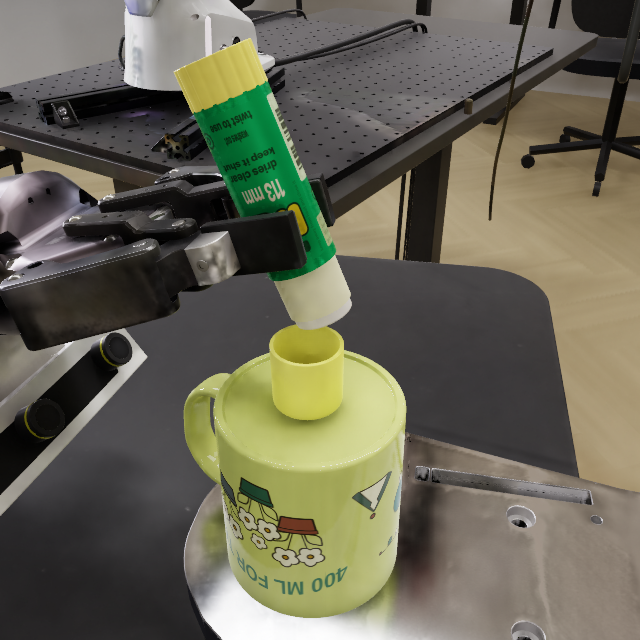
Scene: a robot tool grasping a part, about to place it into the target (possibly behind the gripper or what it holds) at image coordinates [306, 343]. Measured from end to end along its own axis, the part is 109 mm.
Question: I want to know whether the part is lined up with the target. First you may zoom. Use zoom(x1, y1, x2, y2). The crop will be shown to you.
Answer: zoom(140, 80, 470, 410)
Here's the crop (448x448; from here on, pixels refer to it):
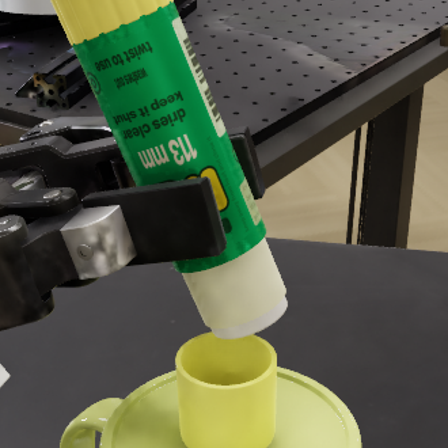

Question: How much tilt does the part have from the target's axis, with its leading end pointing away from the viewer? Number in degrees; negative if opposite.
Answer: -9

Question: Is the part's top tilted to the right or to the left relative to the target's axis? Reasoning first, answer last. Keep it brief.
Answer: Leading end at x=250, y=318
50 mm back along its center line: x=186, y=171
If it were straight, that would be at x=249, y=167
The difference has a component of 63.5 px to the left
At about 3.53 px/mm, that's 63.5 / 3.53 = 18.0 mm
Its top leans asin(18.0 / 50) = 21° that way, so its leading end points to the right
Final answer: Left

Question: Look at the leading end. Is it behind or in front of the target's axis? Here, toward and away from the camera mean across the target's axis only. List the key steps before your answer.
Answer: Leading end at x=250, y=318, target at x=226, y=358
Gap along the axis ≈ 7.9 mm
Pushed straight in, it lands at x=250, y=340
Its miss has a component of 17.6 px away from the viewer
Scale that way ≈ 1.84 px/mm
Offset = 17.6 / 1.84 = 9.6 mm
Final answer: Behind

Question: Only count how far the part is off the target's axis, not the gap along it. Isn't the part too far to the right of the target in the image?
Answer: Yes

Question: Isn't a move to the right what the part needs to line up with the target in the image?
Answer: No
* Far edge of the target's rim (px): x=226, y=332
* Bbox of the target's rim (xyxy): [181, 333, 270, 385]
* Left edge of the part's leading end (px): x=213, y=332
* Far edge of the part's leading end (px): x=252, y=302
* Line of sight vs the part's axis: 68°
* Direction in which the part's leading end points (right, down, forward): [0.37, 0.85, 0.38]
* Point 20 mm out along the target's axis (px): x=224, y=302
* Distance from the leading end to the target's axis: 12.3 mm
